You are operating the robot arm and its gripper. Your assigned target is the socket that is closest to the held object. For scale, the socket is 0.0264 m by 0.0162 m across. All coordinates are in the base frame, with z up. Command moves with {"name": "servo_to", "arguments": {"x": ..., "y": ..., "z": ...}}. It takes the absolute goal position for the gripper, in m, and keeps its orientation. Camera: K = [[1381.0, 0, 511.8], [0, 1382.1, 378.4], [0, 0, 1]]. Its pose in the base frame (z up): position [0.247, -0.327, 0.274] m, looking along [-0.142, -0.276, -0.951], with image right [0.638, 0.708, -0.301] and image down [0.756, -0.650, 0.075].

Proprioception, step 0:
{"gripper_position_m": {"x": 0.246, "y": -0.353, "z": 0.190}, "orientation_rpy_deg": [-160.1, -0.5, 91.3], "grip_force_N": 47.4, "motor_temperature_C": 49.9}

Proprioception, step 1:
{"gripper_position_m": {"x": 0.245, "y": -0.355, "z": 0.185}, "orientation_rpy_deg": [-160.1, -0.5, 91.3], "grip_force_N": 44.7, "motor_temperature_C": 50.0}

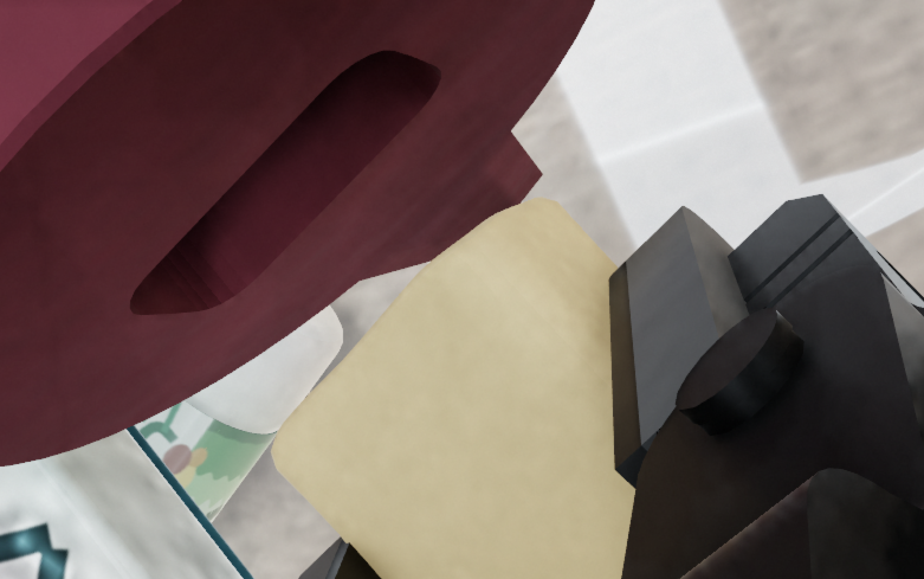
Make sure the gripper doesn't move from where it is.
{"name": "servo_to", "arguments": {"x": 0.245, "y": -0.355, "z": 0.185}}
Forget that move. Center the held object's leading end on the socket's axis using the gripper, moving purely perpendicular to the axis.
{"name": "servo_to", "arguments": {"x": 0.245, "y": -0.356, "z": 0.184}}
